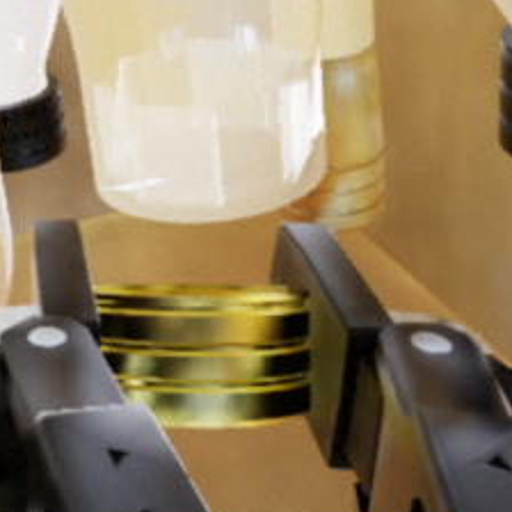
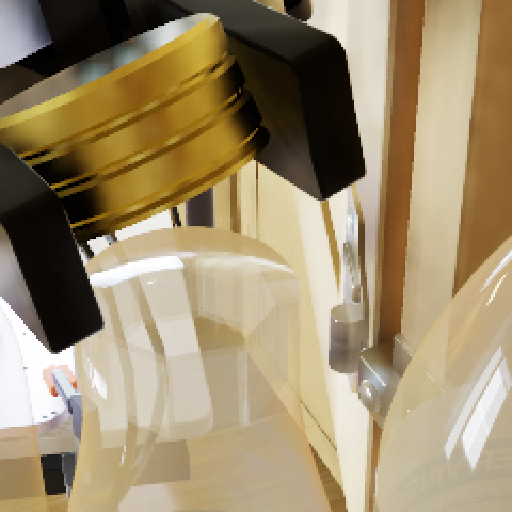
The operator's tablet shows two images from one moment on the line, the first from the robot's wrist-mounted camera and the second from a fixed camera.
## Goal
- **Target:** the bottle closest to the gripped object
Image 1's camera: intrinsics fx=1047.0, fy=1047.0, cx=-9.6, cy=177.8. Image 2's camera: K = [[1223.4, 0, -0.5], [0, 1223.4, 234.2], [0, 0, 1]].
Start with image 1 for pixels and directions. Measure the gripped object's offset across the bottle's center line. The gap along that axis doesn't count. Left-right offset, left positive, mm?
4.4 mm

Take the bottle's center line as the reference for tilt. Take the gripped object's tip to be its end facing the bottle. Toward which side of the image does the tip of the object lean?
Right

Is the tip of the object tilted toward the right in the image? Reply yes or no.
yes

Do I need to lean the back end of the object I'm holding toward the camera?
No.

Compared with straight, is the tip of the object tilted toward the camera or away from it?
The tip is tilted 28° away from the camera.
